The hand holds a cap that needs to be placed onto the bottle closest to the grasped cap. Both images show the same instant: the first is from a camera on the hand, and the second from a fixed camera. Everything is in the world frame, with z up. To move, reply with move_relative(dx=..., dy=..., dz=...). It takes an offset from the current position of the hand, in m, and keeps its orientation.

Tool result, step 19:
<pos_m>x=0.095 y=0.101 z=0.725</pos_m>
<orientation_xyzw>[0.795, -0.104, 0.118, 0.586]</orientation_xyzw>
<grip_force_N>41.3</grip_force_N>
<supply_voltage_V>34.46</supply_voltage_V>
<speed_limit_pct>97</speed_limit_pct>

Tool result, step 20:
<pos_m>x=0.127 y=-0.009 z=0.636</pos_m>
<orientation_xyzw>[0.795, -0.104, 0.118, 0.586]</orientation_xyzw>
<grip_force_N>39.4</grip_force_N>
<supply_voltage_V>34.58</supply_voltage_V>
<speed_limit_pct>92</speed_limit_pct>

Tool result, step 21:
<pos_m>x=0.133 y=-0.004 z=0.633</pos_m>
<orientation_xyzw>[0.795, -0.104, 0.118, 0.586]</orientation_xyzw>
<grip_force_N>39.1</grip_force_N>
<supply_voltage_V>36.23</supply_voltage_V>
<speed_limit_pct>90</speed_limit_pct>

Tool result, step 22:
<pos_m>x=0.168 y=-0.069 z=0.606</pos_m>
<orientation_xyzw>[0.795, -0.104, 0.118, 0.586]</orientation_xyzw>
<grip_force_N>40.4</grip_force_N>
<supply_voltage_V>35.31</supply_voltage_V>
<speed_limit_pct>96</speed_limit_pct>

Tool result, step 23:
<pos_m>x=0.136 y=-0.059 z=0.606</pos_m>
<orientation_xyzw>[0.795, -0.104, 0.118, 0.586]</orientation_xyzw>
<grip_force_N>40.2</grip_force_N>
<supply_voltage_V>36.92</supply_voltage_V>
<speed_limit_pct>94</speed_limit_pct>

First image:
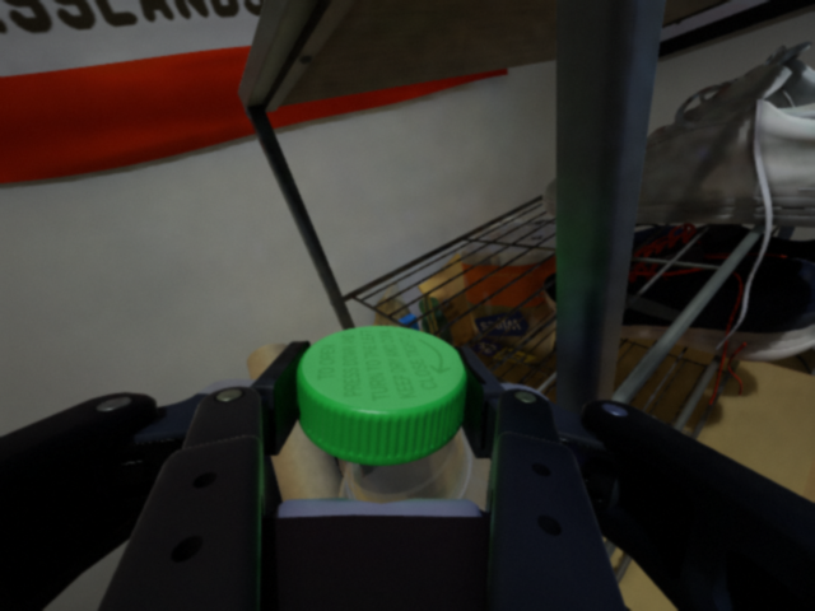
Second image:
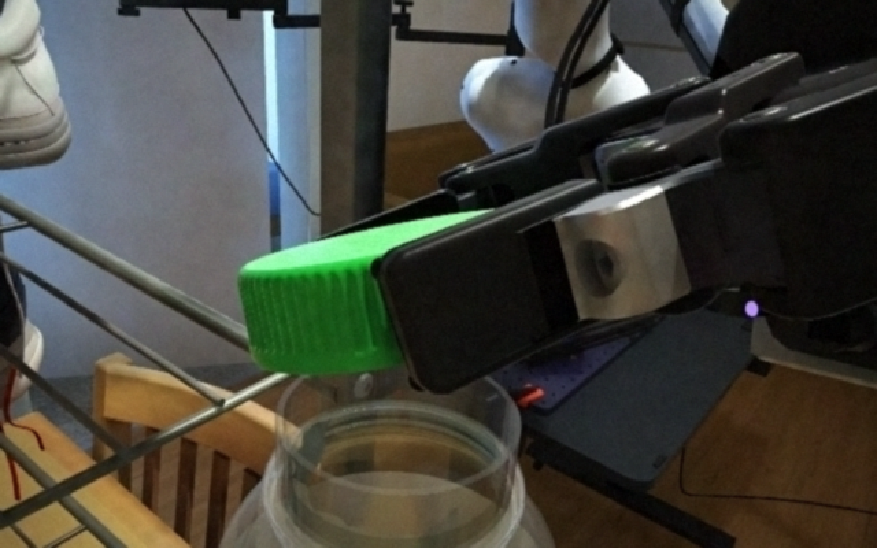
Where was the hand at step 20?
x=0.127 y=-0.009 z=0.636
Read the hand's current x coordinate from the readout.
0.136 m
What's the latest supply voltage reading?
36.92 V
